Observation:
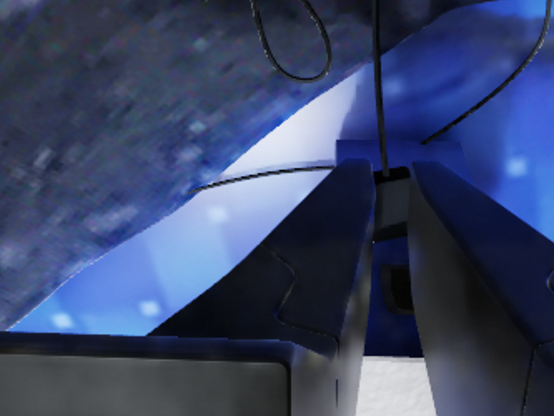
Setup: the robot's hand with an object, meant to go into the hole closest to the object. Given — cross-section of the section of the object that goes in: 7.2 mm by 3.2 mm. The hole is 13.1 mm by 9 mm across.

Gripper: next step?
Roll the object 21° clockwise, as seen from its tail end. Move the object 7.8 mm to the right and 5.0 mm nearer to the camera. Then slide it straight in.
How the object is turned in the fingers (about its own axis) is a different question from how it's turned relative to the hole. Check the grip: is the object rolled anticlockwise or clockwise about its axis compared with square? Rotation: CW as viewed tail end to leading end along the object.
anticlockwise
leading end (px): [388, 234]
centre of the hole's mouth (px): [434, 289]
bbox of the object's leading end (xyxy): [363, 224, 413, 245]
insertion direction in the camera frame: [-0.01, 0.88, 0.48]
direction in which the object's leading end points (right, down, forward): [-0.01, 0.88, 0.47]
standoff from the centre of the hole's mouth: 5.3 mm
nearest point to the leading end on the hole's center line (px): [437, 261]
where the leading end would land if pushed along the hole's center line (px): [385, 262]
